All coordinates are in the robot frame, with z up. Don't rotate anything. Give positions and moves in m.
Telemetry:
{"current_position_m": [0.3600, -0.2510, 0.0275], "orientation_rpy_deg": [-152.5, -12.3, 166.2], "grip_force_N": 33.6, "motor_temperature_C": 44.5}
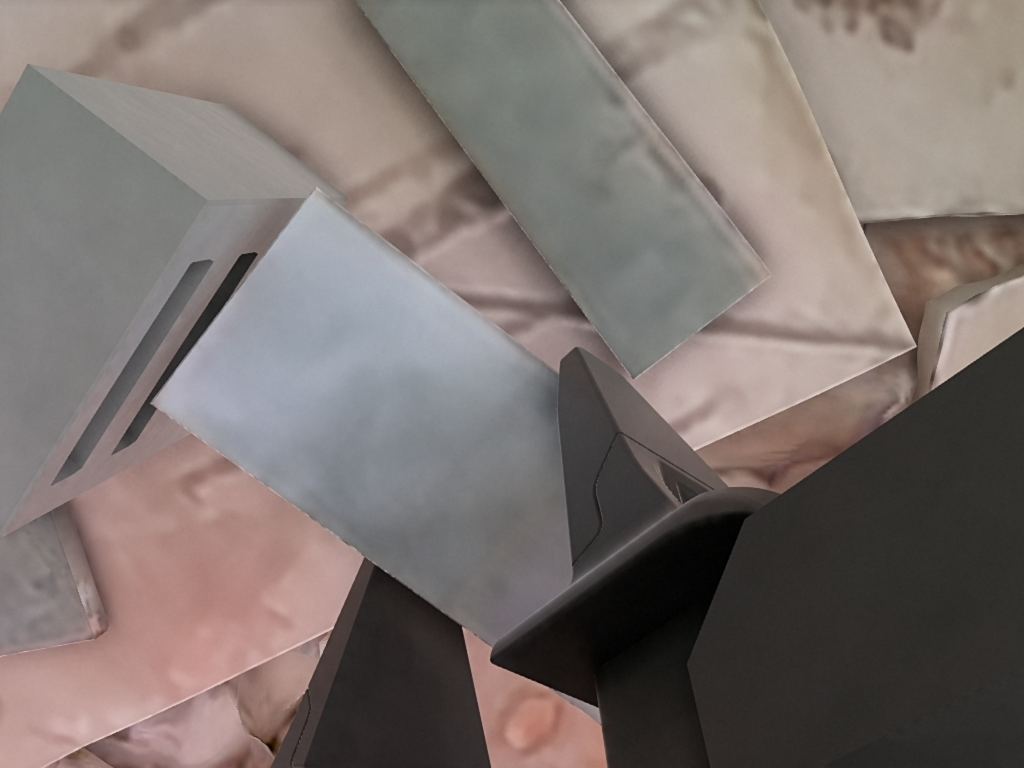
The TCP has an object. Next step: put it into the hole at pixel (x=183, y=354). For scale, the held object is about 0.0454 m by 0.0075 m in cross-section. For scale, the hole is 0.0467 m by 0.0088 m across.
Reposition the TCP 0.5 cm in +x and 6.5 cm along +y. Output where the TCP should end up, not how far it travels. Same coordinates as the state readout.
[0.3650, -0.1860, 0.0275]
